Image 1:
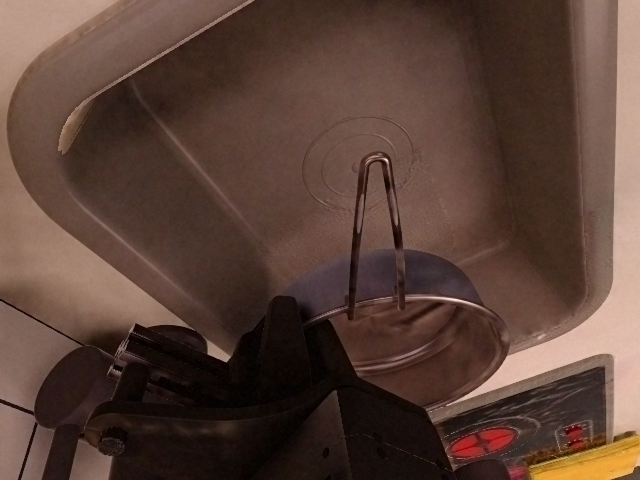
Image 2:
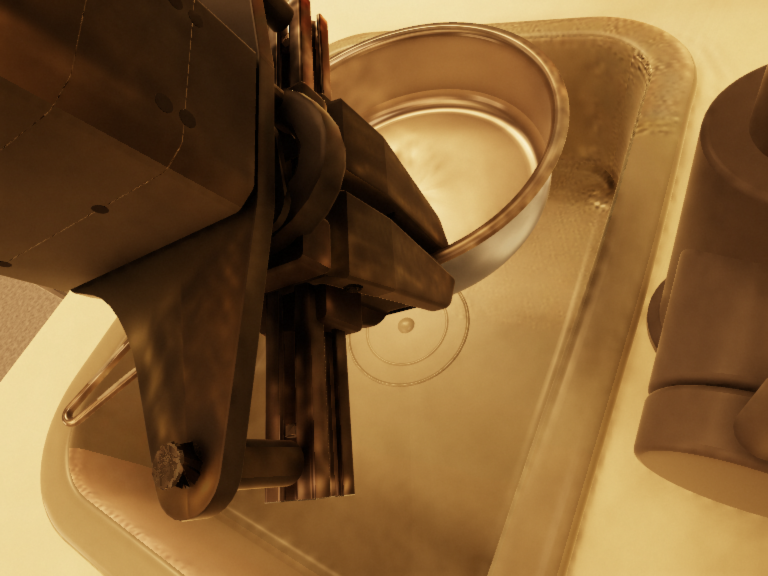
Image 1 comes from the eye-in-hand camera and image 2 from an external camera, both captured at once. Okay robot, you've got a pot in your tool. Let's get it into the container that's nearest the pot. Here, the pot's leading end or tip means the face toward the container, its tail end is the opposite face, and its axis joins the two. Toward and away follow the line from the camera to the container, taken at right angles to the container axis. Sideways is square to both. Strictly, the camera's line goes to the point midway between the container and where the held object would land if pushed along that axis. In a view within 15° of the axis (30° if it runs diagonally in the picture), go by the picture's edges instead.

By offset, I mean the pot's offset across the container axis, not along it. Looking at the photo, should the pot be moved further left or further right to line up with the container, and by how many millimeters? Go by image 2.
Further left, 26.0 mm

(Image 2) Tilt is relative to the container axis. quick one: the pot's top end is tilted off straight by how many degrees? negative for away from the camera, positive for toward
+1.7°
